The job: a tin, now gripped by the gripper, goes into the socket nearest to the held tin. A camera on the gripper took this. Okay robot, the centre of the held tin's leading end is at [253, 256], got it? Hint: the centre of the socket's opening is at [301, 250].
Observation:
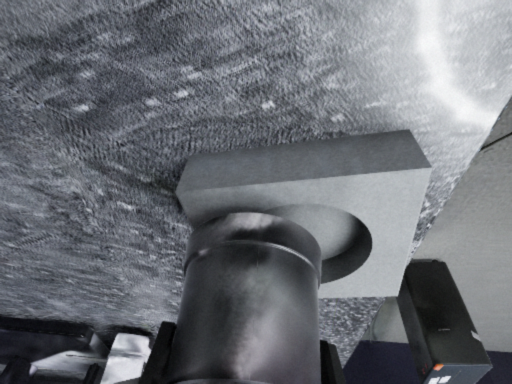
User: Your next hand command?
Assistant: Move the tin 28 mm to the right and 4 mm away from the viewer. Then push it straight in.
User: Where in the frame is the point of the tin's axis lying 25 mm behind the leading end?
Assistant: [249, 298]
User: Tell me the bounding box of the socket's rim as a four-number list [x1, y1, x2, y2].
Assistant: [234, 203, 372, 285]
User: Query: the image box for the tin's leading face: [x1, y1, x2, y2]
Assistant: [186, 211, 321, 290]
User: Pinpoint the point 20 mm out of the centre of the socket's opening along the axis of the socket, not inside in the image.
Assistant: [303, 281]
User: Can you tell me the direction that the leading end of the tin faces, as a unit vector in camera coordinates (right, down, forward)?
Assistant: [0.07, -0.68, 0.73]
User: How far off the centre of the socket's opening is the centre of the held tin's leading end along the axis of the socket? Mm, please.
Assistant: 9 mm
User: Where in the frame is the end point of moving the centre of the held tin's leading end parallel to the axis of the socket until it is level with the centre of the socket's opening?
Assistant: [254, 244]
